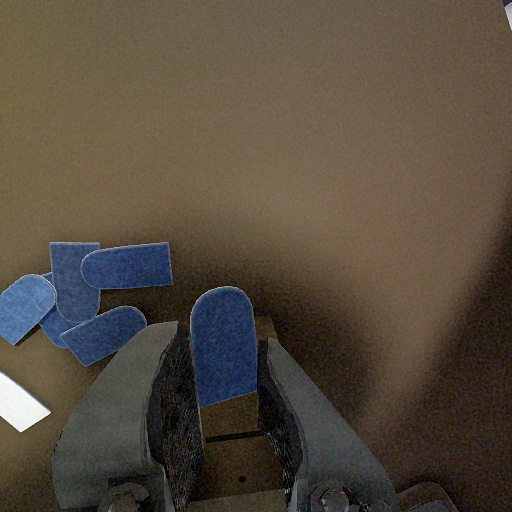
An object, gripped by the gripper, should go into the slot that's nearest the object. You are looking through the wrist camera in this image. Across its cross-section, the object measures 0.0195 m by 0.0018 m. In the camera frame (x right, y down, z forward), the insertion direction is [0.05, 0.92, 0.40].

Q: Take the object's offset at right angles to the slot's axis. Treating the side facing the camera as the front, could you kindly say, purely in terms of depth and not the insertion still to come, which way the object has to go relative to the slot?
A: Toward the back
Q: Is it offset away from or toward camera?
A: Toward
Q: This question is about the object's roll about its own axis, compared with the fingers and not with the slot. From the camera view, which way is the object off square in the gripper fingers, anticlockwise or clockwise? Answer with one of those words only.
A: anticlockwise
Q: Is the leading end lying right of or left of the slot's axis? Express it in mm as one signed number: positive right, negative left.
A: -1.5
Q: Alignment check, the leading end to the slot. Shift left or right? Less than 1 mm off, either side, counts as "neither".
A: Right
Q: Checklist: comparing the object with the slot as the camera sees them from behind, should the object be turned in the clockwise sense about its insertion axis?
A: Yes
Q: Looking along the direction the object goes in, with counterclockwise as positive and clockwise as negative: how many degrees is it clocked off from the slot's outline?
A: 14°
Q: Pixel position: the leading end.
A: (228, 397)
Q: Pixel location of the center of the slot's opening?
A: (236, 436)
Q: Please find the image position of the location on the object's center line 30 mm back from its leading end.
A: (221, 310)
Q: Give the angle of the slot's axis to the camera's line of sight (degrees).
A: 46°
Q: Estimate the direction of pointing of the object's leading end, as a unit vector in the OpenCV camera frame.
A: [0.04, 0.92, 0.40]
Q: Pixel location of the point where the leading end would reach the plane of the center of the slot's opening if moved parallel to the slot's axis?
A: (232, 442)
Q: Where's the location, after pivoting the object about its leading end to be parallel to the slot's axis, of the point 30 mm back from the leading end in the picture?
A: (221, 310)
